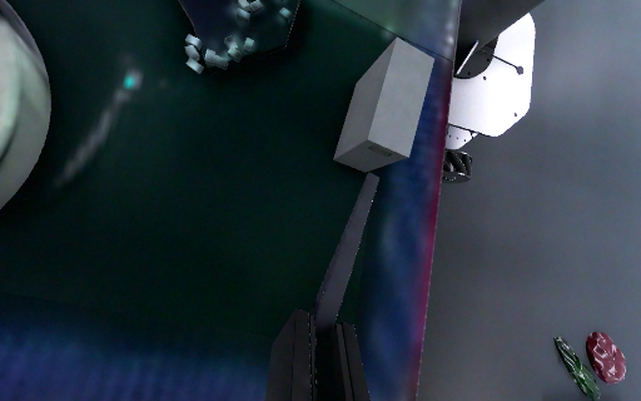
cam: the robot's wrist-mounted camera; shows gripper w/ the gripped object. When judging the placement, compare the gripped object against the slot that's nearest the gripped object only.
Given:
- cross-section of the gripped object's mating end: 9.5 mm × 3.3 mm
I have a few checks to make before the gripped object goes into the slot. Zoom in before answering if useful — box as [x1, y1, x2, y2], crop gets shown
[310, 110, 440, 240]
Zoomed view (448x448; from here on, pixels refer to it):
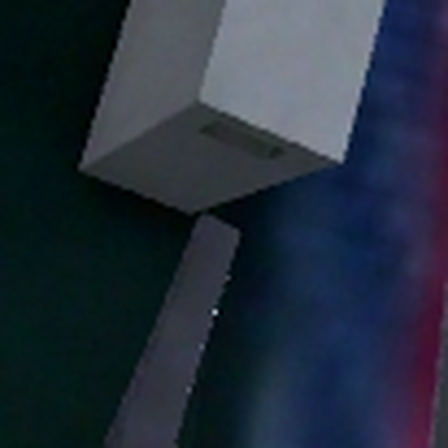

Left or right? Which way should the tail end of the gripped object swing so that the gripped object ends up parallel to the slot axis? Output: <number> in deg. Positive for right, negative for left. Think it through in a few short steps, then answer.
Leading end at (220, 223)
30 mm back along its center line: (149, 415)
If it were straight, that would be at (165, 420)
The difference has a component of 16.7 px left
At about 7.17 px/mm, that's 16.7 / 7.17 = 2.3 mm
Its tail end leans asin(2.3 / 30) = 4° that way, so its leading end points right
So: 4

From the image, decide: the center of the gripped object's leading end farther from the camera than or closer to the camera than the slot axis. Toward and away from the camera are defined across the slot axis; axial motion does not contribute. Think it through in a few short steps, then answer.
Leading end at (220, 223), slot at (242, 141)
Gap along the axis ≈ 11.7 mm
Pushed straight in, it lands at (241, 150)
Its miss has a component of 8.7 px farther from the camera
Scale that way ≈ 2.56 px/mm
Offset = 8.7 / 2.56 = 3.4 mm
So: Farther

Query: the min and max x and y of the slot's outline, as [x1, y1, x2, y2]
[195, 120, 289, 161]

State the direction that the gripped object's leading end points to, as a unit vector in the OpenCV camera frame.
[0.36, -0.93, 0.11]
